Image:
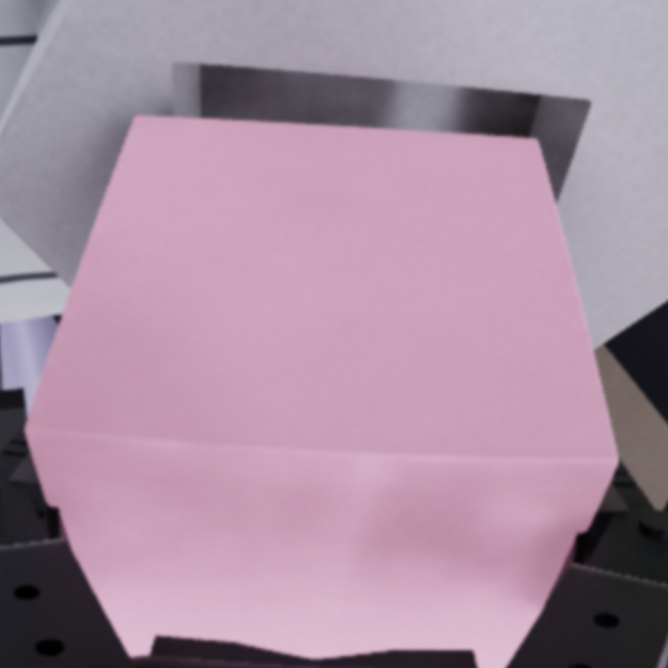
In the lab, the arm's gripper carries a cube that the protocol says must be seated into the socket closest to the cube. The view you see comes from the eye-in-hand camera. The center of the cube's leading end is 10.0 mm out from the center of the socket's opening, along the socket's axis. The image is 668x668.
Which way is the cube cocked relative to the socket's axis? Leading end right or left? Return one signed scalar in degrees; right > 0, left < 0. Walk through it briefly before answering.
Leading end at [327, 278]
50 mm back along its center line: [317, 492]
If it were straight, that would be at [313, 517]
The difference has a component of 3.6 px right
At about 6.34 px/mm, that's 3.6 / 6.34 = 0.6 mm
Its rear end leans asin(0.6 / 50) = 1° that way, so its leading end points left
Answer: -1
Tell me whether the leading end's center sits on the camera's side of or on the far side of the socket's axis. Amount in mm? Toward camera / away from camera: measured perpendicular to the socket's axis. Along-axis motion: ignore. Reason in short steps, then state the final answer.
Leading end at [327, 278], socket at [363, 224]
Gap along the axis ≈ 10.0 mm
Pushed straight in, it lands at [329, 239]
Its miss has a component of 16.7 px away from the camera
Scale that way ≈ 3.37 px/mm
Offset = 16.7 / 3.37 = 5.0 mm
Answer: far side, 5.0 mm
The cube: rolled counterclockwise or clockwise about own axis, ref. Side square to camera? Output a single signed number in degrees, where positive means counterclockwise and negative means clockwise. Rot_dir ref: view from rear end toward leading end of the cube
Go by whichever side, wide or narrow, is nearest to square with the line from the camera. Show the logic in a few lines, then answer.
Across its leading end, its midline runs from [147, 267] to [505, 287]
Square to the camera, that would run from [147, 269] to [506, 286]
So it's rolled about 1° clockwise
Answer: -1
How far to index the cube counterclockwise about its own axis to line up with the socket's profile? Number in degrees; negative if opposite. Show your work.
Across its leading end, its midline runs from [147, 267] to [505, 287]
Matched to the socket, that would run from [147, 263] to [504, 291]
So it's rolled about 2° counterclockwise
Answer: -2
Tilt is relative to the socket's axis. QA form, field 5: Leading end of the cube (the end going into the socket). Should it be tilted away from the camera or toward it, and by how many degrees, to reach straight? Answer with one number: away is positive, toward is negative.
-9°
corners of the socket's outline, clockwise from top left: [171, 61], [592, 100], [504, 343], [186, 319]
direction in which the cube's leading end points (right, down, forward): [0.02, -0.60, 0.80]
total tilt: 9°
